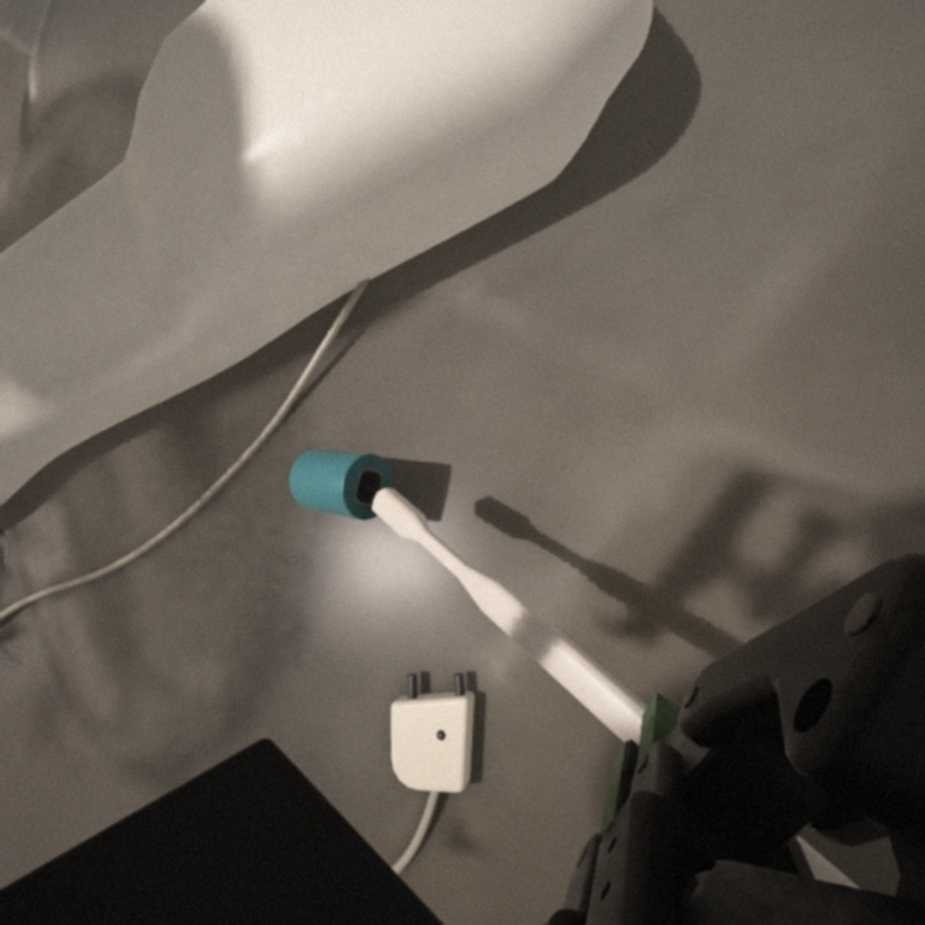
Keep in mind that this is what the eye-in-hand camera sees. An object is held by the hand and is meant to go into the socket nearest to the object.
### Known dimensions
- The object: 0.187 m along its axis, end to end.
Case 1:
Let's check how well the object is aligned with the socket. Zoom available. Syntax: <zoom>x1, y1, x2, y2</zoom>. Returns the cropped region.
<zoom>280, 420, 450, 590</zoom>
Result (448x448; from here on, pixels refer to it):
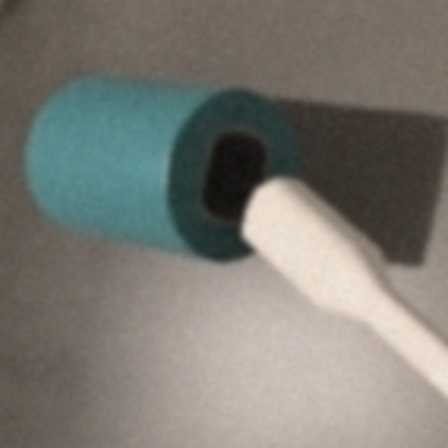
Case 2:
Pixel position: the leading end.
(260, 198)
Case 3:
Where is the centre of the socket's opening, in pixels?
(235, 176)
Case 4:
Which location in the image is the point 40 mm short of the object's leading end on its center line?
(414, 337)
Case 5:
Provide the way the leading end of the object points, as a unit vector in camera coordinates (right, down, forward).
[-0.66, -0.46, 0.59]
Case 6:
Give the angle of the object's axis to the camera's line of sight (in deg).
48.7 degrees
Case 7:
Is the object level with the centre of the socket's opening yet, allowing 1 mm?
No
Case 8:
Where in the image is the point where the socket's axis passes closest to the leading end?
(296, 185)
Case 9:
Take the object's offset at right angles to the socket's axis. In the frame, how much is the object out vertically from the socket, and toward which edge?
3.1 mm, toward the bottom edge
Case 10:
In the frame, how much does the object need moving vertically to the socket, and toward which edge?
3.1 mm, toward the top edge
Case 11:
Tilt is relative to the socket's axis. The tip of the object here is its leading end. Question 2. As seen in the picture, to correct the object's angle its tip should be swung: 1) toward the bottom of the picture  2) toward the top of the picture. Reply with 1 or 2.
1
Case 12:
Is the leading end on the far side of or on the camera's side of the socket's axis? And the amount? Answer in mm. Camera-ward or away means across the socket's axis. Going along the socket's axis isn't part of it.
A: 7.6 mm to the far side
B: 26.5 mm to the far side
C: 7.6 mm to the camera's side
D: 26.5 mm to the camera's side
C
